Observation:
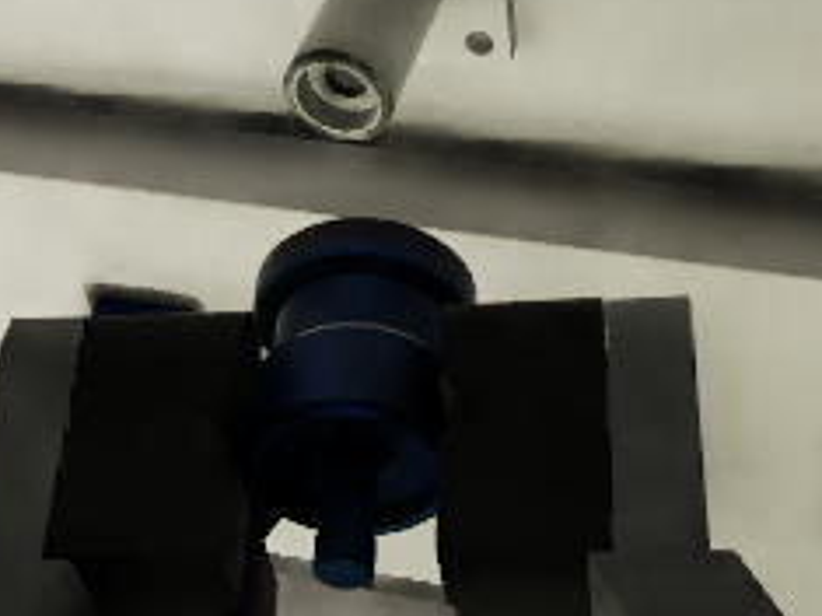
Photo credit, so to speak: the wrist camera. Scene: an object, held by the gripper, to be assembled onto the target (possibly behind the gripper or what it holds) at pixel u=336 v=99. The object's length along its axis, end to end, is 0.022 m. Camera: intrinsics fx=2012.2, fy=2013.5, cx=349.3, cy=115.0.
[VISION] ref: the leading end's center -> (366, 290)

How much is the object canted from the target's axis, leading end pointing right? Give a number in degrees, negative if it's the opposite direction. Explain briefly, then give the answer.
Leading end at (366, 290)
20 mm back along its center line: (345, 547)
If it were straight, that would be at (264, 536)
The difference has a component of 78.0 px right
At about 17.46 px/mm, that's 78.0 / 17.46 = 4.5 mm
Its rear end leans asin(4.5 / 20) = 13° that way, so its leading end points left
Answer: -13

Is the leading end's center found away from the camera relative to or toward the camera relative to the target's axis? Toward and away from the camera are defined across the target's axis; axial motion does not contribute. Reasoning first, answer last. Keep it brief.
Leading end at (366, 290), target at (336, 99)
Gap along the axis ≈ 18.5 mm
Pushed straight on, it lands at (443, 104)
Its miss has a component of 38.7 px toward the camera
Scale that way ≈ 9.93 px/mm
Offset = 38.7 / 9.93 = 3.9 mm
Answer: toward

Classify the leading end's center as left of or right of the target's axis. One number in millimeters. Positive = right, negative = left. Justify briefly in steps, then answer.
Leading end at (366, 290), target at (336, 99)
Gap along the axis ≈ 18.5 mm
Pushed straight on, it lands at (443, 104)
Its miss has a component of 100.1 px right
Scale that way ≈ 13.96 px/mm
Offset = 100.1 / 13.96 = 7.2 mm
Answer: +7.2

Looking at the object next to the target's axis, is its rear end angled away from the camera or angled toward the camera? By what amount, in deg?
4° toward

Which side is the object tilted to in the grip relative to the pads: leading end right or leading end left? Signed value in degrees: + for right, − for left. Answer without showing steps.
0

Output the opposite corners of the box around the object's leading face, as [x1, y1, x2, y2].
[257, 211, 477, 362]

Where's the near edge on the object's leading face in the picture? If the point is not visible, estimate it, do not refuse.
(399, 216)

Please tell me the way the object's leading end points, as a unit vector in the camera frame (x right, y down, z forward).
[0.07, -0.67, 0.74]

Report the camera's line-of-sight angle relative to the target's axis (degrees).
45

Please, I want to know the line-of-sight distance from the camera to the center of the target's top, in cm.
14.6 cm
